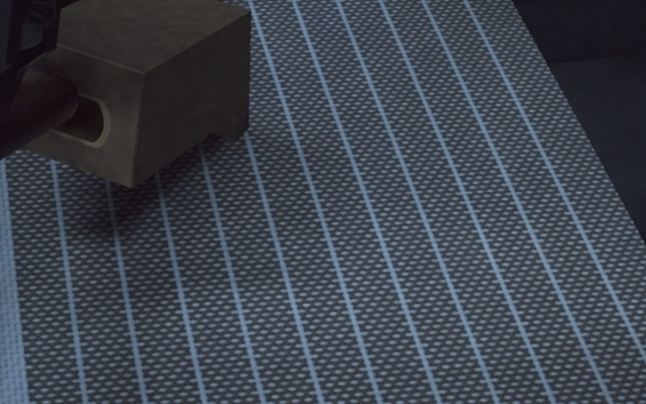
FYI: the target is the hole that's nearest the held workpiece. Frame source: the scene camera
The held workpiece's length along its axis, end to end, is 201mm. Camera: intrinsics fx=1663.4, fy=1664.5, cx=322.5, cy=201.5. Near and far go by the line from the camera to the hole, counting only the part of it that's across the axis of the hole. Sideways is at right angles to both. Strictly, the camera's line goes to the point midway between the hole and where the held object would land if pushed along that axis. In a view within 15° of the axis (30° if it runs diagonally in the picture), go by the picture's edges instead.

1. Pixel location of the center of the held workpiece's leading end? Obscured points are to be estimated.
[47, 89]
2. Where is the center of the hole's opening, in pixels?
[68, 113]
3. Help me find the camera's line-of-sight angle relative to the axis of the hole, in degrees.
38
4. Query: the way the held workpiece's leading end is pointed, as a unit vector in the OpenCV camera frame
[0.33, -0.34, 0.88]
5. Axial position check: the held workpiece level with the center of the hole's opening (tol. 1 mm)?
yes
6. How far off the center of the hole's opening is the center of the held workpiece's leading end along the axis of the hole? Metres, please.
0.0008 m
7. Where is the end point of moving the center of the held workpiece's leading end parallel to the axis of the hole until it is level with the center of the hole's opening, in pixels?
[49, 88]
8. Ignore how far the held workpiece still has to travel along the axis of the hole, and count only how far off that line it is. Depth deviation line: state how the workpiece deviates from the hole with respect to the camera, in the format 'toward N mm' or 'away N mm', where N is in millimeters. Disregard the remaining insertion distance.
away 1.2 mm
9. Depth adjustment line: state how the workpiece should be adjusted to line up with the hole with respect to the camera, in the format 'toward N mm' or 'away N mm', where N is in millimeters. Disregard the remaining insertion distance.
toward 1.2 mm
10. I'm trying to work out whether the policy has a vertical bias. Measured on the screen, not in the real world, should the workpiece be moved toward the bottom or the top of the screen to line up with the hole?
Bottom
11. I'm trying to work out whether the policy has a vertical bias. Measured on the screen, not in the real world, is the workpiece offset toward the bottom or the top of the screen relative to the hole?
Top
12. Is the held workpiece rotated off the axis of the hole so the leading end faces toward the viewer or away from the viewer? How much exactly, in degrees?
6° away
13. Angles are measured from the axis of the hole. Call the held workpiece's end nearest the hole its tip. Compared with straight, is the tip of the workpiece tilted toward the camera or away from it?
The tip is tilted 6° away from the camera.
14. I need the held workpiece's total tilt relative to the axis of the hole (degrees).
6
